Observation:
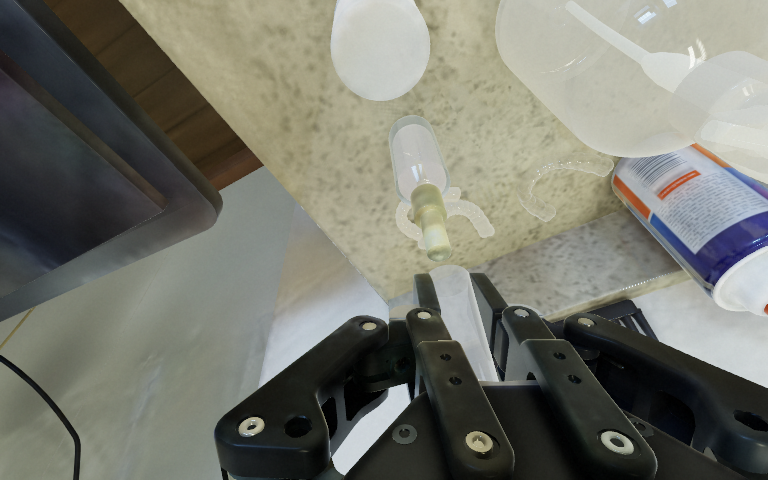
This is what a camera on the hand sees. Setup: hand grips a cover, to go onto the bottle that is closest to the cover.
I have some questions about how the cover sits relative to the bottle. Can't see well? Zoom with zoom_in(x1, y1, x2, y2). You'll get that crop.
zoom_in(370, 210, 540, 380)
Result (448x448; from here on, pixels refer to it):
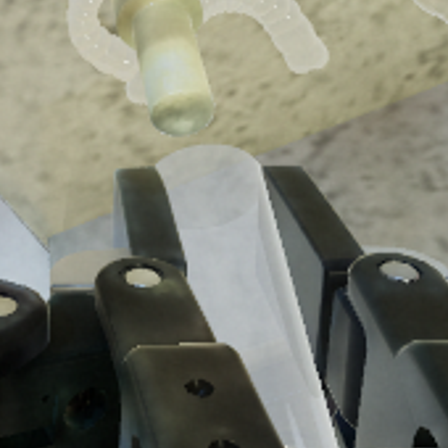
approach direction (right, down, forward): [-0.05, -0.66, 0.75]
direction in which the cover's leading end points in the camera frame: [-0.02, -0.63, 0.78]
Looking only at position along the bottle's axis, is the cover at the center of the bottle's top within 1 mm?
no
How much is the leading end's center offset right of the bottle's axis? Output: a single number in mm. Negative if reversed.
0.4
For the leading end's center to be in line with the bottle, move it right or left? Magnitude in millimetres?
left, 0.4 mm
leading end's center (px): (202, 188)
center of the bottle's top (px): (183, 116)
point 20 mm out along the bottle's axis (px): (202, 197)
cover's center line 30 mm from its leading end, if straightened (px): (238, 336)
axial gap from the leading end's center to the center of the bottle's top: 15.9 mm
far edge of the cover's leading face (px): (212, 228)
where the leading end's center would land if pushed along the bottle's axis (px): (187, 124)
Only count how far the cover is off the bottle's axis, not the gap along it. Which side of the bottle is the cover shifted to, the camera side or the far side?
The far side, 2.4 mm.
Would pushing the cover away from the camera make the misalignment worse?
Yes
